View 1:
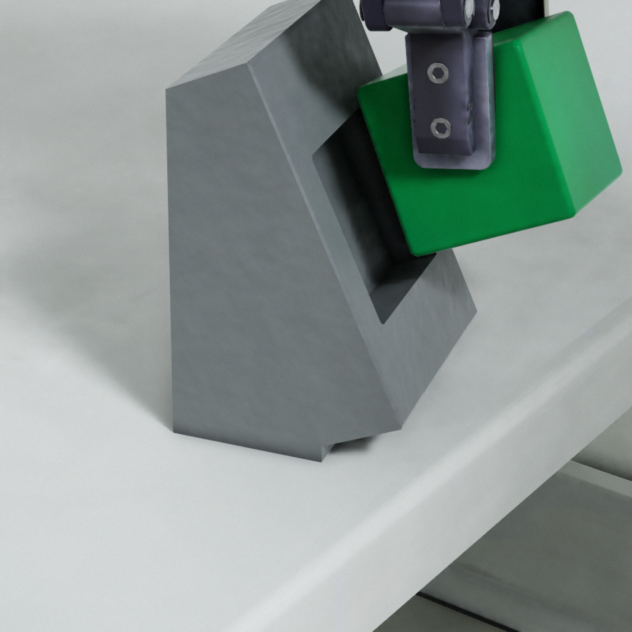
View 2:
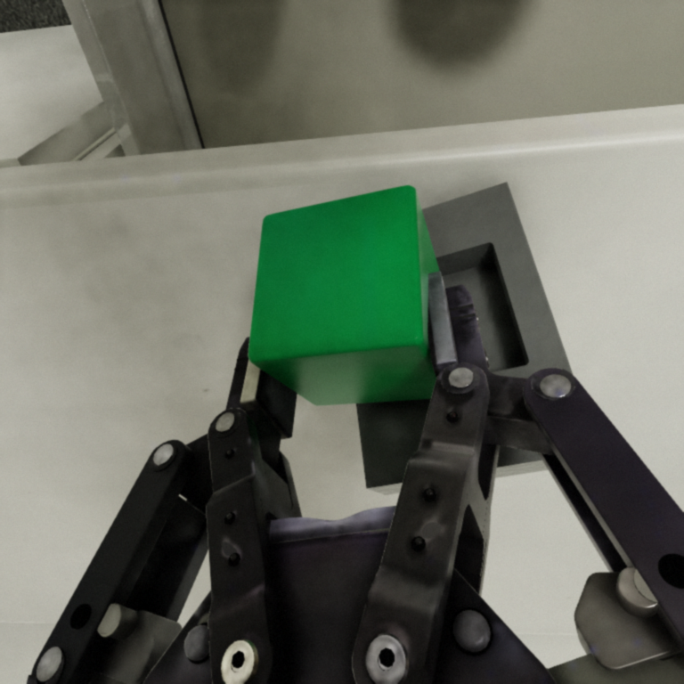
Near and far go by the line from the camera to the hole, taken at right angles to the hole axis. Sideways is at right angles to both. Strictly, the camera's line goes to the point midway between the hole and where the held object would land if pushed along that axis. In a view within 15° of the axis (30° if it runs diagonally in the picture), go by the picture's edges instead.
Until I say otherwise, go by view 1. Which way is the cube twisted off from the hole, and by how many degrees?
Clockwise, 8°
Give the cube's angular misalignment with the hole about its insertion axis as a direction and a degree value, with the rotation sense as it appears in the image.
clockwise 8 deg
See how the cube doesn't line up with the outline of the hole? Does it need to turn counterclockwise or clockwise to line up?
counterclockwise
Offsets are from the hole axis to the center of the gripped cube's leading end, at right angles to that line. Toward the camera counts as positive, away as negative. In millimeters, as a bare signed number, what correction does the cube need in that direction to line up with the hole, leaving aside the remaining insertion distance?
21
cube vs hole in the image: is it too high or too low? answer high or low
high
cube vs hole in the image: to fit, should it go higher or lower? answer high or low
low
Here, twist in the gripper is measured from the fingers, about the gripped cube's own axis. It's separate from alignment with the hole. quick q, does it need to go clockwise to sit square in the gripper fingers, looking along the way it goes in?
no
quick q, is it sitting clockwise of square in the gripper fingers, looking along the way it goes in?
yes
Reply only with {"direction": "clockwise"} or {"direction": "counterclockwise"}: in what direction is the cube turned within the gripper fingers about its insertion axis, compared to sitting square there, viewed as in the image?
{"direction": "clockwise"}
